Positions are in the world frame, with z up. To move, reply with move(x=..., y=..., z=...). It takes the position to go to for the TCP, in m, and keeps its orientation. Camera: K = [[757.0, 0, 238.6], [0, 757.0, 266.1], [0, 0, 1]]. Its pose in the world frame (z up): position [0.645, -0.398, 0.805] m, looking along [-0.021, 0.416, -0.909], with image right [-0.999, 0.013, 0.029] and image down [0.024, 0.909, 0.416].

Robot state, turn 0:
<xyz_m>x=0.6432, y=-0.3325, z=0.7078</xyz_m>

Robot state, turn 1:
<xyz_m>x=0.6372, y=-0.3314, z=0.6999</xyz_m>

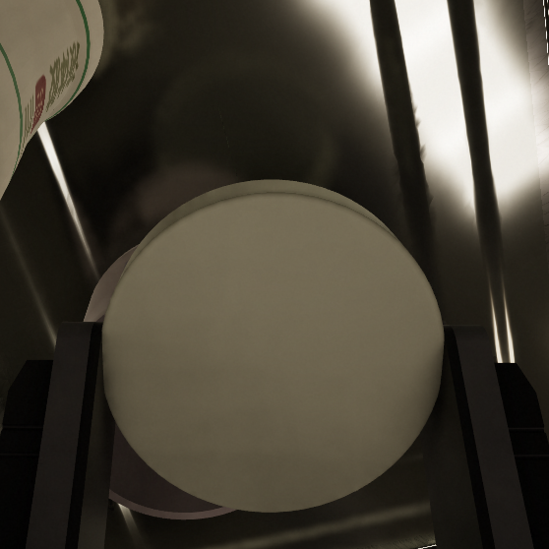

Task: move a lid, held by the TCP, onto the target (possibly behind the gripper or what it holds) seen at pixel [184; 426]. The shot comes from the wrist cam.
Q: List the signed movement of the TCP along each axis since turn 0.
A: x=-0.0060, y=0.0011, z=-0.0079
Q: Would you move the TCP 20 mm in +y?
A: move(x=0.6372, y=-0.3114, z=0.6999)
